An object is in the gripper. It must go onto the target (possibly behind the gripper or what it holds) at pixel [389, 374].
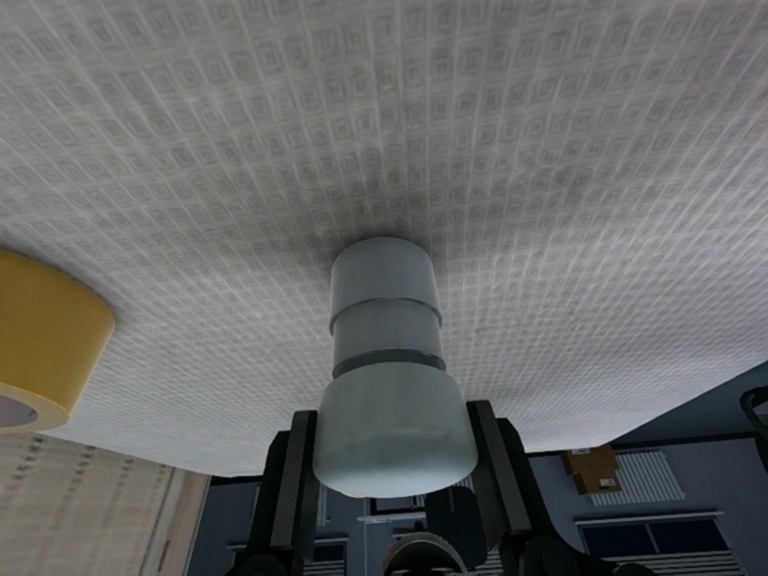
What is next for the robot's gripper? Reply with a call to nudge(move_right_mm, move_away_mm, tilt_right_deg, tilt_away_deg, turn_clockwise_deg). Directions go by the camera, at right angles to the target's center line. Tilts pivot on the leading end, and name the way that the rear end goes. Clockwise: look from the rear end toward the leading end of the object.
nudge(0.0, 4.6, 0, 12, 0)

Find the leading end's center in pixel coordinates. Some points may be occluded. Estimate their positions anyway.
(391, 404)

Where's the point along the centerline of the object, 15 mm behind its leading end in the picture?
(394, 446)

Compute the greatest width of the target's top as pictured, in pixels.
114

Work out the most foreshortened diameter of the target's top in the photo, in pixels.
44

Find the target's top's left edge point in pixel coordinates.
(332, 378)

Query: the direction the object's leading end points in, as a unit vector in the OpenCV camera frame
[-0.05, -0.66, 0.75]

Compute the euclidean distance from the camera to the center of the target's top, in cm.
13.6 cm

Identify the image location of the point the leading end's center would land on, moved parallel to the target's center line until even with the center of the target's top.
(389, 369)
